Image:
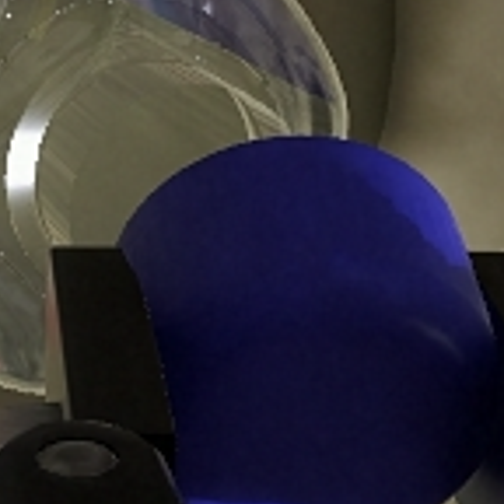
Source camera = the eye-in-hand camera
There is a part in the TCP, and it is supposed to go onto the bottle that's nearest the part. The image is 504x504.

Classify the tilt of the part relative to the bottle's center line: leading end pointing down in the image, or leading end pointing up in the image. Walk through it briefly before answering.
Leading end at (283, 279)
20 mm back along its center line: (322, 438)
If it were straight, that would be at (374, 351)
The difference has a component of 92.0 px down in the image
At about 12.18 px/mm, that's 92.0 / 12.18 = 7.6 mm
Its rear end leans asin(7.6 / 20) = 22° that way, so its leading end points up in the image
So: up
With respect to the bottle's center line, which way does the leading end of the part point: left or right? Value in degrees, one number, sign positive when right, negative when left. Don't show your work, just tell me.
9
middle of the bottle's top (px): (191, 209)
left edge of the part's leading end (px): (107, 271)
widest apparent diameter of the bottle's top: 252 px
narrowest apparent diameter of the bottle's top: 232 px
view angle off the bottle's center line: 23 degrees
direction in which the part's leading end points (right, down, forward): [-0.02, -0.53, 0.85]
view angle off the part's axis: 40 degrees
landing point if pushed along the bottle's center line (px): (193, 207)
